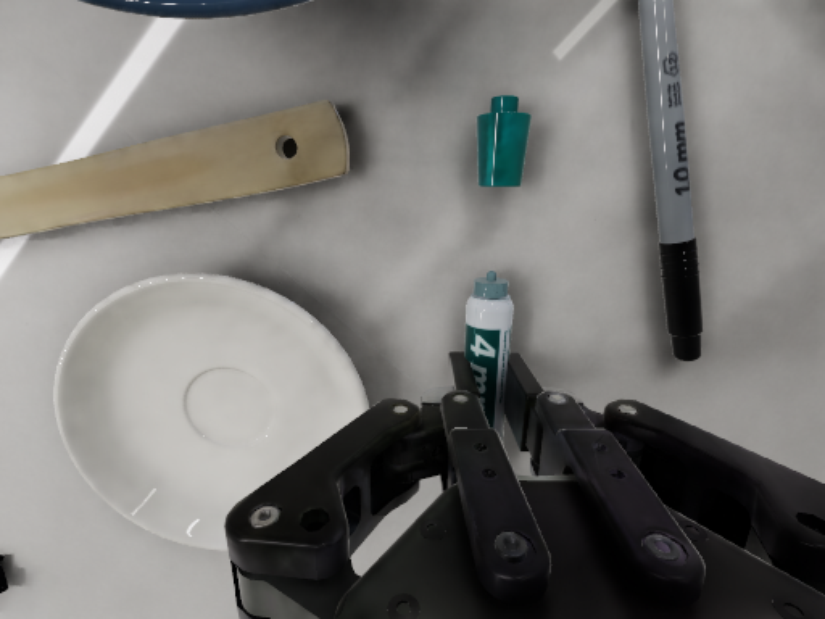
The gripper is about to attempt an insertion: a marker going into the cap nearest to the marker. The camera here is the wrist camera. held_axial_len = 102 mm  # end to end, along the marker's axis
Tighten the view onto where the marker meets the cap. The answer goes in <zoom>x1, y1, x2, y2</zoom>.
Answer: <zoom>380, 160, 660, 440</zoom>
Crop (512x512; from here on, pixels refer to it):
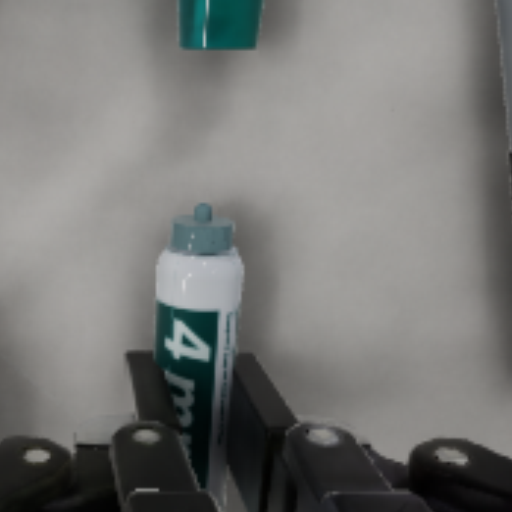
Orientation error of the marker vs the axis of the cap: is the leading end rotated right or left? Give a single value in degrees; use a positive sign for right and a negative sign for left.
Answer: 0.1
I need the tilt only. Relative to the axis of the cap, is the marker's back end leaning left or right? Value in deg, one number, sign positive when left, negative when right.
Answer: 0.1
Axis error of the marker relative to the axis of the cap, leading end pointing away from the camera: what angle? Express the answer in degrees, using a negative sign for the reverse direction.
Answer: 1.2
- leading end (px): [203, 202]
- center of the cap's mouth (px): [217, 49]
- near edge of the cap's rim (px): [217, 49]
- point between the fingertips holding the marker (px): [186, 391]
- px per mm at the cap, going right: 5.3
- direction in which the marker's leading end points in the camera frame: [0.01, -0.96, -0.27]
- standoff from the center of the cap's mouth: 3.0 cm
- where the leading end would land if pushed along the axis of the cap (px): [212, 49]
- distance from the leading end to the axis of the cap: 0.2 cm
